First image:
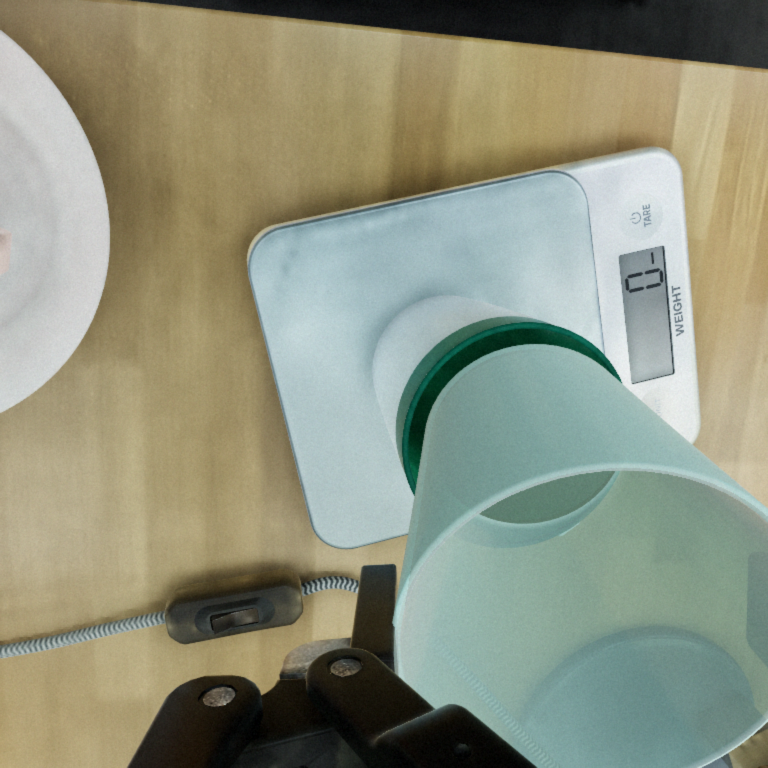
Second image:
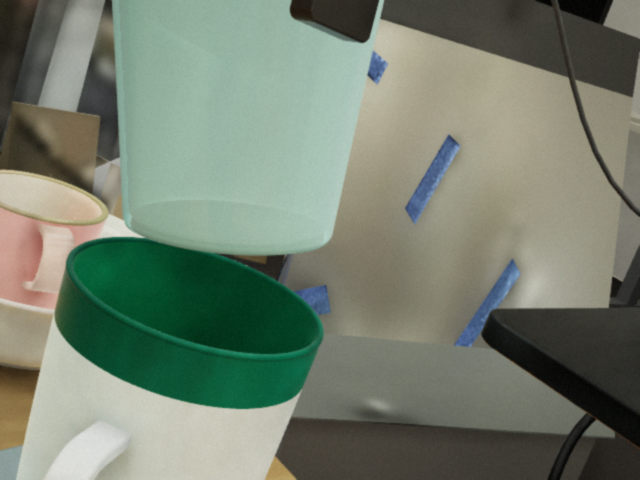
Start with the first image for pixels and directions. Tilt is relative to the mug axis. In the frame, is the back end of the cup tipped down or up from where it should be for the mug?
down
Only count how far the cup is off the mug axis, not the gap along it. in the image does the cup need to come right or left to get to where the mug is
right
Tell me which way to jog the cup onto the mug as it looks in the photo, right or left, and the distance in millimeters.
Right, 4 millimeters
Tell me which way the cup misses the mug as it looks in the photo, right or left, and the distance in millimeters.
Left, 4 millimeters
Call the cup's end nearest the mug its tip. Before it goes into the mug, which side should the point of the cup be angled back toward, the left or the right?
It should be angled back toward the left.
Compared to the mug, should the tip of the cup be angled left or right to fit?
Left.
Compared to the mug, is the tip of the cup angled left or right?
Right.
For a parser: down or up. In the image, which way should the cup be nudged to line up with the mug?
down
